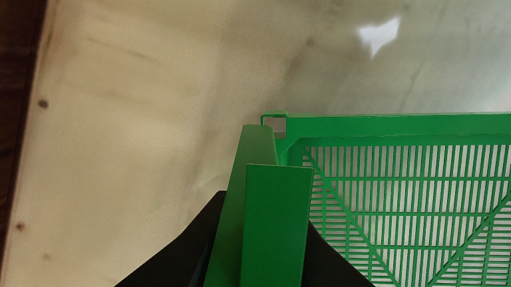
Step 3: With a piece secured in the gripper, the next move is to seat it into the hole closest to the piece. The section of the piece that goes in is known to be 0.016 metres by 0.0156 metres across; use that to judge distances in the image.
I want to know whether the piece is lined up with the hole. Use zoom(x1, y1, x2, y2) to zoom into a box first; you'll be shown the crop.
zoom(210, 90, 310, 190)
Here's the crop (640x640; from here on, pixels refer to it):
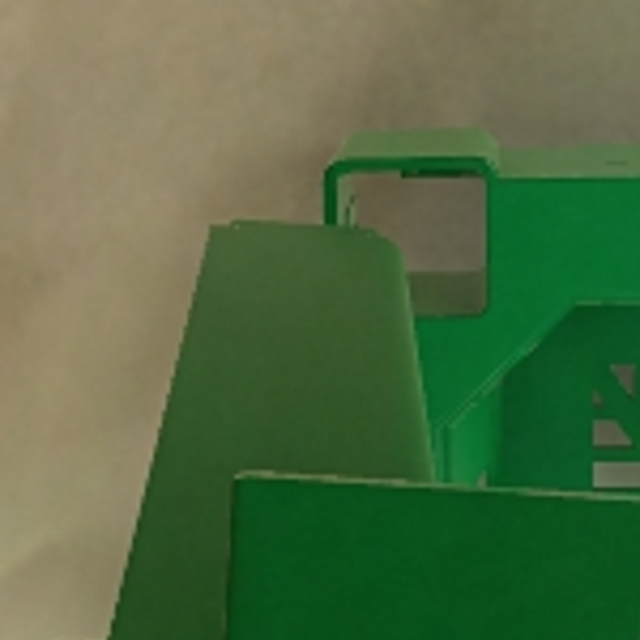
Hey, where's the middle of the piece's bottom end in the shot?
(303, 296)
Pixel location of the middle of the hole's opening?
(412, 244)
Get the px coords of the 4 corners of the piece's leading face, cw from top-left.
(232, 218), (384, 228), (373, 372), (224, 363)
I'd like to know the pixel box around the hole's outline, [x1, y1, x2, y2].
[335, 169, 488, 318]
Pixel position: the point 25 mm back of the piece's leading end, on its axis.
(300, 363)
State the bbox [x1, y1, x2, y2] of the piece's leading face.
[224, 218, 384, 372]
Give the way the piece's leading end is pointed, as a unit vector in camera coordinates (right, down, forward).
[0.02, -0.27, 0.96]
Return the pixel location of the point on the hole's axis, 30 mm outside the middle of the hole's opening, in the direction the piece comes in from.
(401, 300)
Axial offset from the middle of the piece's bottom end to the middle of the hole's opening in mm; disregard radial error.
Hard to tell when looking along the axis: about 5 to 29 mm. A side view would help.
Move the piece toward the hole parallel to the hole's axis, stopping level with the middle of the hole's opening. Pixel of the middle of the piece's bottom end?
(312, 276)
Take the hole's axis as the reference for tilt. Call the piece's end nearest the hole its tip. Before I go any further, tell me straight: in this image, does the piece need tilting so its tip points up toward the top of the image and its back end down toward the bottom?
No
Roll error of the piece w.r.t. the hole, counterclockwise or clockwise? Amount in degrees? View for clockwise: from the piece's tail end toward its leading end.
6 degrees clockwise
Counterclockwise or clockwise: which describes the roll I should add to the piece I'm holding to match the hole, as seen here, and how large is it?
Counterclockwise, 6°.
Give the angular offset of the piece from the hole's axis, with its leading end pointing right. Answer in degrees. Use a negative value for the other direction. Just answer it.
-4
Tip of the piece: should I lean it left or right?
Right.
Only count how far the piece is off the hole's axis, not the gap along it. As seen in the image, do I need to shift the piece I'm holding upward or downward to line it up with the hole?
upward
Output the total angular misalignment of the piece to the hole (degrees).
5
